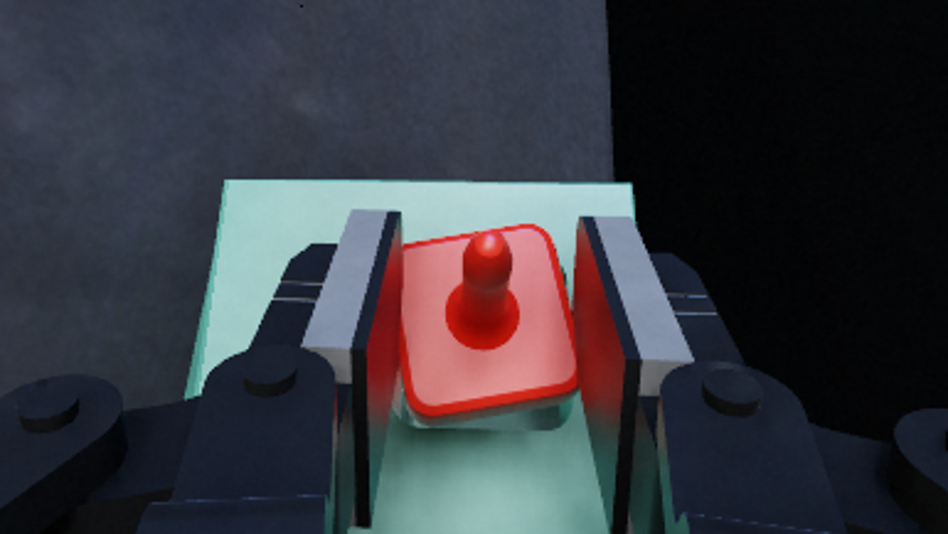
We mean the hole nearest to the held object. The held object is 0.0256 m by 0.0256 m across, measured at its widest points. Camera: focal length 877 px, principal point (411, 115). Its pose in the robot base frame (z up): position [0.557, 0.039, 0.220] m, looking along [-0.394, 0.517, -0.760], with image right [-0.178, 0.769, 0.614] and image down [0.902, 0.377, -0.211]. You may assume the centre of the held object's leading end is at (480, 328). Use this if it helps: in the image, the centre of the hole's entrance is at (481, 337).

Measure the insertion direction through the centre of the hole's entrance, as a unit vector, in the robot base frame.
[0.06, 0.67, -0.74]
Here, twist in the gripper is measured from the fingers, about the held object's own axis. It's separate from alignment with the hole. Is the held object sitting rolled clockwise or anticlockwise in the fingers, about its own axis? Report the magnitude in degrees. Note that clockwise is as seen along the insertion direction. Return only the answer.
12° anticlockwise
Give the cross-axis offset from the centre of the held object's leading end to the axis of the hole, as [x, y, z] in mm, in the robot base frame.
[-3.1, 0.1, -0.1]
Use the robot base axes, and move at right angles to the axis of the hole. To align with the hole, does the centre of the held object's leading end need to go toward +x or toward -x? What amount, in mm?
3.1 mm -x
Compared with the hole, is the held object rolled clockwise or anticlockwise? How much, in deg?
11° anticlockwise
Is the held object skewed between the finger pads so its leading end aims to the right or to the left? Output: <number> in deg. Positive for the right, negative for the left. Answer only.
-1
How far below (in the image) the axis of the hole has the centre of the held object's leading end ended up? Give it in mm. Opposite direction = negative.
+3.0
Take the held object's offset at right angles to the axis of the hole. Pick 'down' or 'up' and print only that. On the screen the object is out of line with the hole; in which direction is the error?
down
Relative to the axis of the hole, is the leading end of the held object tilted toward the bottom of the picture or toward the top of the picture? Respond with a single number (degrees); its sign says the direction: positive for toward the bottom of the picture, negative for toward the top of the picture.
+1
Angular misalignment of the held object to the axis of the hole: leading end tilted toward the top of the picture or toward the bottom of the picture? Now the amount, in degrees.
1° down
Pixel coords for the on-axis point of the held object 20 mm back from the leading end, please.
(484, 287)
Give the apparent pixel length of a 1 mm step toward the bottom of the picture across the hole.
5.9
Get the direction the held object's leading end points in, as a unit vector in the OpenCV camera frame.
[0.04, 0.48, 0.88]
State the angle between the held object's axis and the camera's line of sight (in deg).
15
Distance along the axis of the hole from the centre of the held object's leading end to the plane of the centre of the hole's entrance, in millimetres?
Can't tell exactly from nearly end-on: roughly 5 to 21 mm. A side view would help.
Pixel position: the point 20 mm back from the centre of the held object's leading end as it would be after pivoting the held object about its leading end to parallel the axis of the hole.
(482, 290)
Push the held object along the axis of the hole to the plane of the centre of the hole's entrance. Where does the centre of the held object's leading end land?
(479, 355)
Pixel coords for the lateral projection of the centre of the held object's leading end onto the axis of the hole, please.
(483, 308)
